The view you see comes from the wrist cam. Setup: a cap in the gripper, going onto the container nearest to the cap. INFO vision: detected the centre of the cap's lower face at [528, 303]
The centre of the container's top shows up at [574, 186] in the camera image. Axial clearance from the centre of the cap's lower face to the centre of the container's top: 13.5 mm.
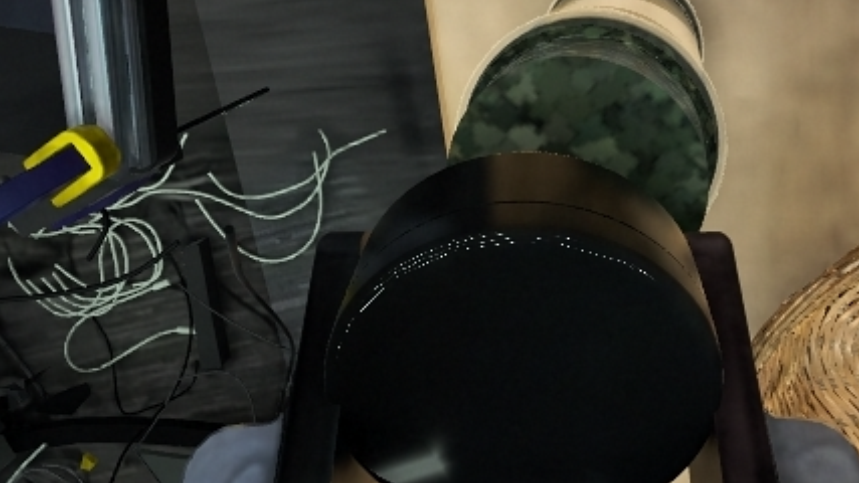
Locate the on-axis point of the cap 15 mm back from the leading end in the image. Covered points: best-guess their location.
[525, 375]

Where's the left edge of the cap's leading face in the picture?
[359, 264]

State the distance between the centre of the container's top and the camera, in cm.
11.7 cm

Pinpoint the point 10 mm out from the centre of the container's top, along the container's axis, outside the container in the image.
[566, 211]

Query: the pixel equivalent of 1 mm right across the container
6.4

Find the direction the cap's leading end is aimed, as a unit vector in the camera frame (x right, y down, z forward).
[-0.01, -0.45, 0.90]

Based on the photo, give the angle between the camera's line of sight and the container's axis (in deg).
22°

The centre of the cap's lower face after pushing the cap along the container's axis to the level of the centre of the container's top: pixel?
[542, 262]

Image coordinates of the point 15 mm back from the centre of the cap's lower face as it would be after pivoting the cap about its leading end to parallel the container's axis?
[507, 361]

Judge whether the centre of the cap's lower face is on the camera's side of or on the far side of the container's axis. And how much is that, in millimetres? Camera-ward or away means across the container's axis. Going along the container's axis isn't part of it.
Far side, 14 mm

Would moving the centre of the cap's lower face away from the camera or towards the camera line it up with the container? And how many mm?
Towards, 14 mm

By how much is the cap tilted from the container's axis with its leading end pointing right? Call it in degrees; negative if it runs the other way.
-11

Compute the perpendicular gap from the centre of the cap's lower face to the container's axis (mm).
14 mm
